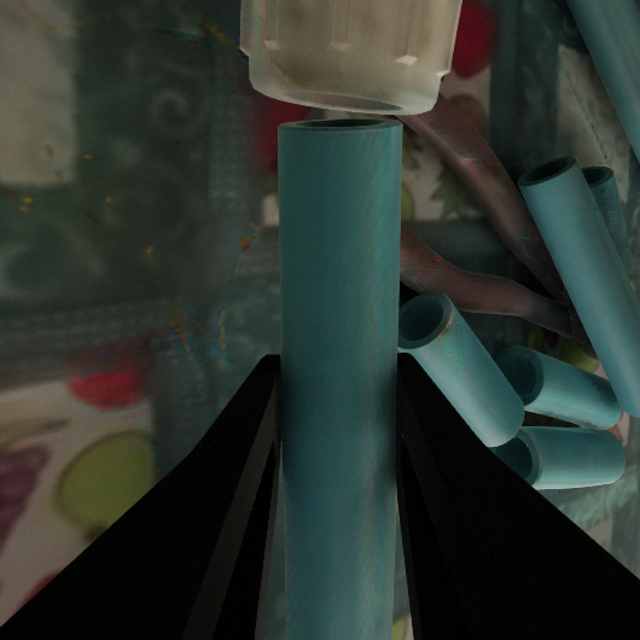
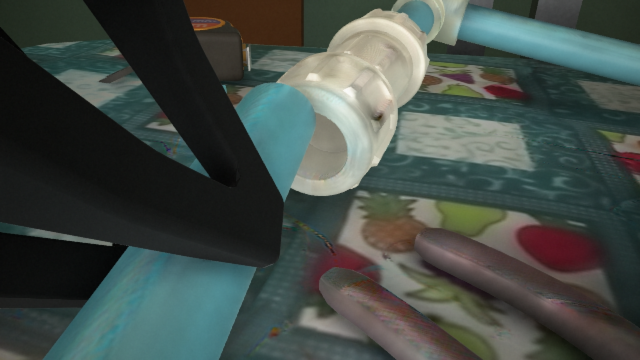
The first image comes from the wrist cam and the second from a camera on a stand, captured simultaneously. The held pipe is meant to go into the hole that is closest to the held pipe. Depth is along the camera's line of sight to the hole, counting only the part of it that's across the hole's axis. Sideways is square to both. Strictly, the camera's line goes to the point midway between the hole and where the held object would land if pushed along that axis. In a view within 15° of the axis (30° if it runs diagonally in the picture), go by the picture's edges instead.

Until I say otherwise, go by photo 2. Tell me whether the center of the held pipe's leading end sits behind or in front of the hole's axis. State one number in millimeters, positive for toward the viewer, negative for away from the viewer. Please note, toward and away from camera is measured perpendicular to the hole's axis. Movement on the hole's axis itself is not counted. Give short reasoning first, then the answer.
Photo 2: leading end at (278, 117), hole at (309, 146)
Photo 1: leading end at (340, 119), hole at (343, 102)
Let g be the gap along the axis, d the offset away from photo 2's camera, and s the offset to the right in photo 2
s ≈ -11.8 mm
In photo 2 it looks -1.0 mm out along the axis: 0.56 g + 0.82 d + 0.06 s = -1.0
In photo 1 it looks 2.8 mm out along the axis: 0.99 g + 0.03 d + 0.11 s = 2.8
Solving: g = 4.2 mm, d = -3.3 mm
Answer: +3.3
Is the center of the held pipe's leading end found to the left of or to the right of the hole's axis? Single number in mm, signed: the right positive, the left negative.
-11.8
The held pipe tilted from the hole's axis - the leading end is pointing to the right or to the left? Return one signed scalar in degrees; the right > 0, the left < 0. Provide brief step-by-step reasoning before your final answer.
Leading end at (278, 117)
50 mm back along its center line: (210, 235)
If it were straight, that would be at (171, 219)
The difference has a component of 39.5 px to the right
At about 5.34 px/mm, that's 39.5 / 5.34 = 7.4 mm
Its rear end leans asin(7.4 / 50) = 9° that way, so its leading end points to the left
Answer: -9
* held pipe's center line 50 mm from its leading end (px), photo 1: (338, 393)
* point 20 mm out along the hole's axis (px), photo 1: (331, 207)
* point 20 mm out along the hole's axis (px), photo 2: (280, 181)
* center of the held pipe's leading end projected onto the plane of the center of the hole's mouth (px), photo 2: (284, 111)
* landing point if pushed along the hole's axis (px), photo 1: (343, 94)
